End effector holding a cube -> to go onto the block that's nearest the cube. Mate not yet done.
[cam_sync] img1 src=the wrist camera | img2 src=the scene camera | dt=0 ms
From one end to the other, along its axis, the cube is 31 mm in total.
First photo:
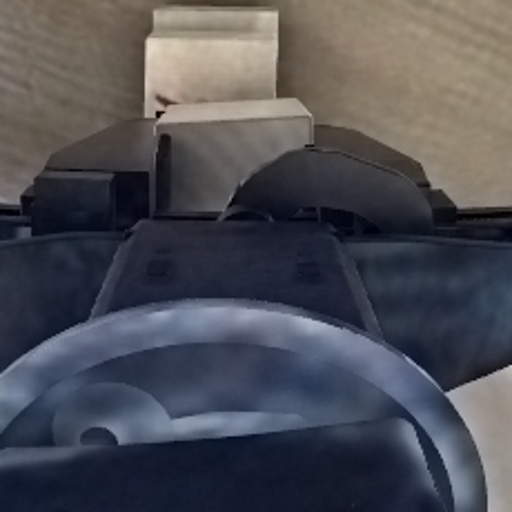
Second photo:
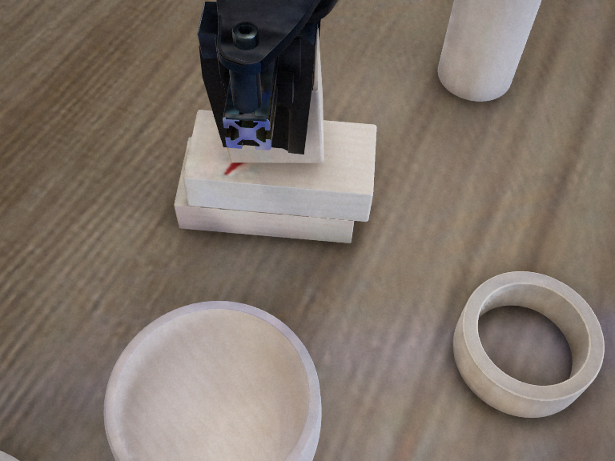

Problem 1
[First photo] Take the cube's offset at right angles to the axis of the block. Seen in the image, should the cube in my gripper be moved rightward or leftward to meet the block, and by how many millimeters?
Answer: Leftward, 5.4 mm
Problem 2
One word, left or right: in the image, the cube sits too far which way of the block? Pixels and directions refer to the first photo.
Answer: right
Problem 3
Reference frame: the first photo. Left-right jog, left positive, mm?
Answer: 5.4 mm
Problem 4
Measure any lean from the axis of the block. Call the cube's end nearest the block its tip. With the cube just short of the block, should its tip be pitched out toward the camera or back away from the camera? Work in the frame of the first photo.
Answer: Out toward the camera
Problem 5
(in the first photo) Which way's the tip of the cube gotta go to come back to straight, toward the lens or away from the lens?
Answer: Toward
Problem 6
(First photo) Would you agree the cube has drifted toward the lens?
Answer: Yes
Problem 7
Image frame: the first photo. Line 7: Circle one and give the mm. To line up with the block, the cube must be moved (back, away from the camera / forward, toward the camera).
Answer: Back, away from the camera, 2.4 mm
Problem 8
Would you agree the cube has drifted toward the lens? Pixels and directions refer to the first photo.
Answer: Yes
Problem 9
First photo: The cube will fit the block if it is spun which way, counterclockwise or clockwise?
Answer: clockwise
